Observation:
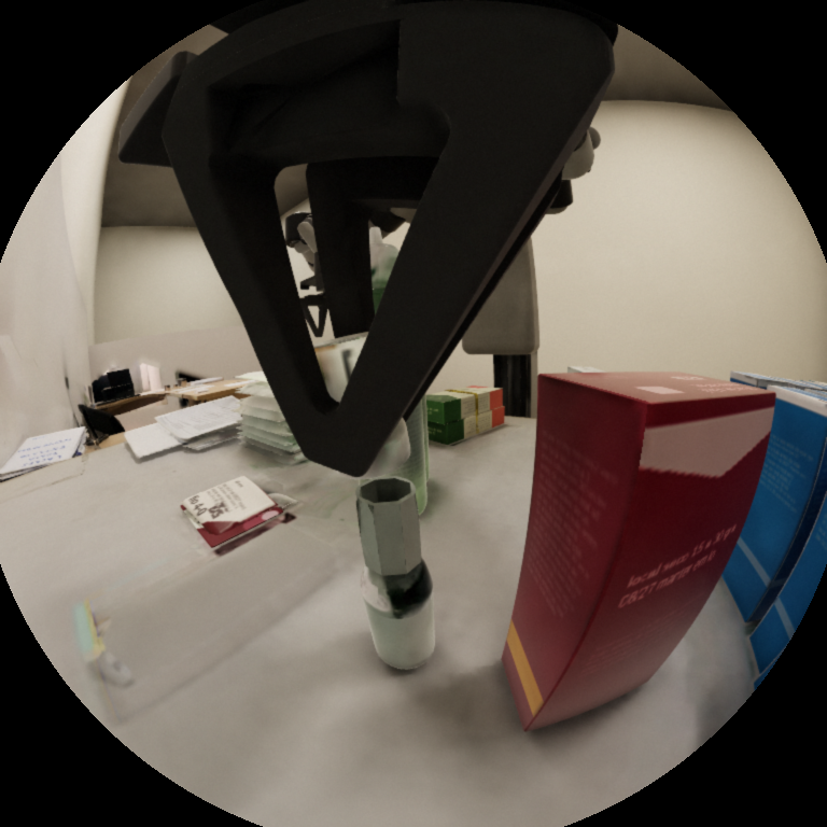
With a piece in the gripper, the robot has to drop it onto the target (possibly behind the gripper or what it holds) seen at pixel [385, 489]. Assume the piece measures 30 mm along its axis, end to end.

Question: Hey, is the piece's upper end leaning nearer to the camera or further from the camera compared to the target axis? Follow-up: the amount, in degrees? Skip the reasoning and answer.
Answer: nearer, 5°
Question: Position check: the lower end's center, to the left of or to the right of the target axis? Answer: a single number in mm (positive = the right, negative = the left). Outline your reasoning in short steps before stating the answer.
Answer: Lower end at (371, 457), target at (385, 489)
Gap along the axis ≈ 10.0 mm
Pushed straight on, it lands at (375, 492)
Its miss has a component of 9.9 px to the left
Scale that way ≈ 3.81 px/mm
Offset = 9.9 / 3.81 = 2.6 mm
=> -2.6
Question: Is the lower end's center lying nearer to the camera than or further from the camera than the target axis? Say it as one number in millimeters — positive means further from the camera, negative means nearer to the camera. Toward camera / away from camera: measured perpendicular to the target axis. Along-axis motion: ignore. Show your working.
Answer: Lower end at (371, 457), target at (385, 489)
Gap along the axis ≈ 10.0 mm
Pushed straight on, it lands at (375, 492)
Its miss has a component of 2.1 px nearer to the camera
Scale that way ≈ 1.72 px/mm
Offset = 2.1 / 1.72 = 1.2 mm
=> -1.2
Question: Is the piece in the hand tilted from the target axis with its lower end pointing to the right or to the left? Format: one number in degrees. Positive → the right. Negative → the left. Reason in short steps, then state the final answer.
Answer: Lower end at (371, 457)
20 mm back along its center line: (352, 379)
If it were straight, that would be at (363, 376)
The difference has a component of 11.3 px to the left
At about 4.32 px/mm, that's 11.3 / 4.32 = 2.6 mm
Its upper end leans asin(2.6 / 20) = 7° that way, so its lower end points to the right
=> 7
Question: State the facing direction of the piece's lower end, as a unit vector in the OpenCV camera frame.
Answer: [0.17, 0.93, 0.33]
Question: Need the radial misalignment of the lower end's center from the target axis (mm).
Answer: 2.9 mm
